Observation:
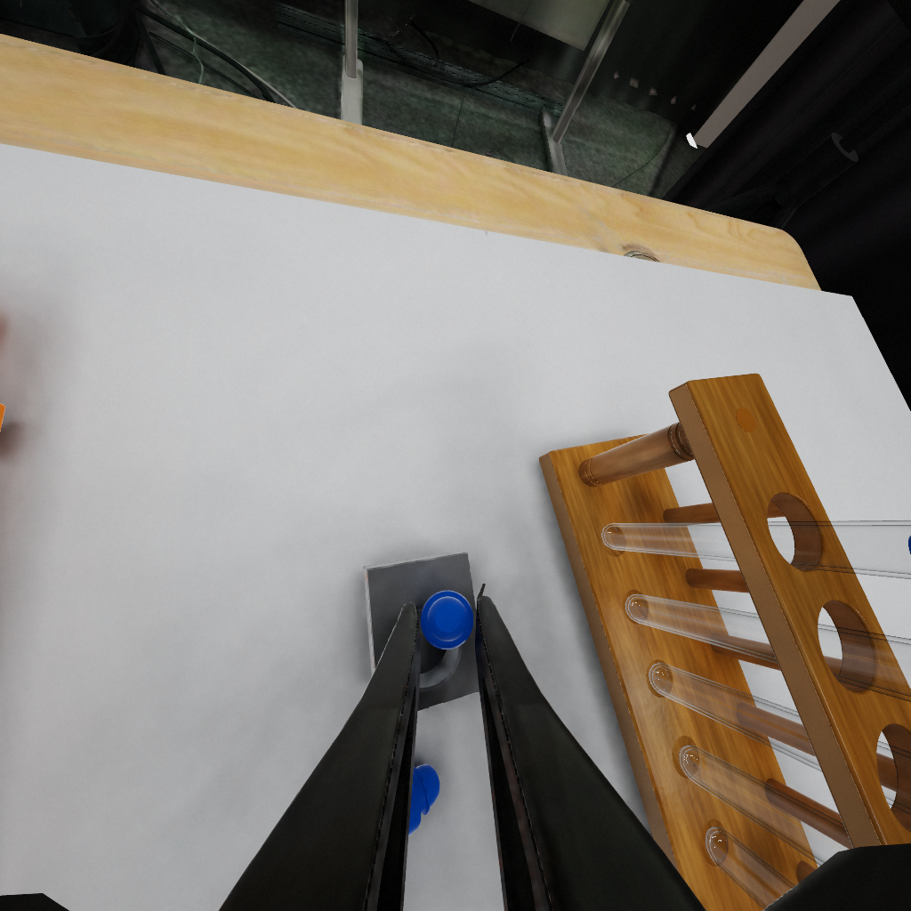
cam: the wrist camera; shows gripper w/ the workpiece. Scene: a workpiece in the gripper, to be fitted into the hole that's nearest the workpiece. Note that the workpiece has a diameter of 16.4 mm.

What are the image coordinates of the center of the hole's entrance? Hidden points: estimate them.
[426, 648]
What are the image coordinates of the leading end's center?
[446, 619]
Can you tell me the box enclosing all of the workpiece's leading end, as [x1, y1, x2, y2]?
[420, 591, 472, 649]
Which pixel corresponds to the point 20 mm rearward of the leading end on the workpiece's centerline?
[447, 618]
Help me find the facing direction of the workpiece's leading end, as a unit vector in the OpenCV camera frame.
[-0.04, 0.46, 0.89]
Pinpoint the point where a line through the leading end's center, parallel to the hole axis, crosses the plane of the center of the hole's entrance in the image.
[443, 617]
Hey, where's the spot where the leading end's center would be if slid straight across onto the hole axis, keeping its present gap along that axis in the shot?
[429, 651]
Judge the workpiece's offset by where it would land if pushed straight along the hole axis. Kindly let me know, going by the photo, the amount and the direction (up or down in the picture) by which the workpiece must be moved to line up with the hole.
Down, 9 mm
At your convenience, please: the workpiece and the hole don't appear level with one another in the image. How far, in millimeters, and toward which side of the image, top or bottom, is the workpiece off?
Toward the top, 9 mm
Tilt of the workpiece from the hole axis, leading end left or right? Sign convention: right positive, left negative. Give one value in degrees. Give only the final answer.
14
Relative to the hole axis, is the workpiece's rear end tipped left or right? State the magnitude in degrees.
left, 14 degrees
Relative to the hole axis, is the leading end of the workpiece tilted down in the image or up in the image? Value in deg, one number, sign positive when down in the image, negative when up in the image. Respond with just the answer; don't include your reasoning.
10
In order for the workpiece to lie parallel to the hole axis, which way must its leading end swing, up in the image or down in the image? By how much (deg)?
up, 10 degrees
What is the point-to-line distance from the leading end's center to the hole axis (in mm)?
10 mm
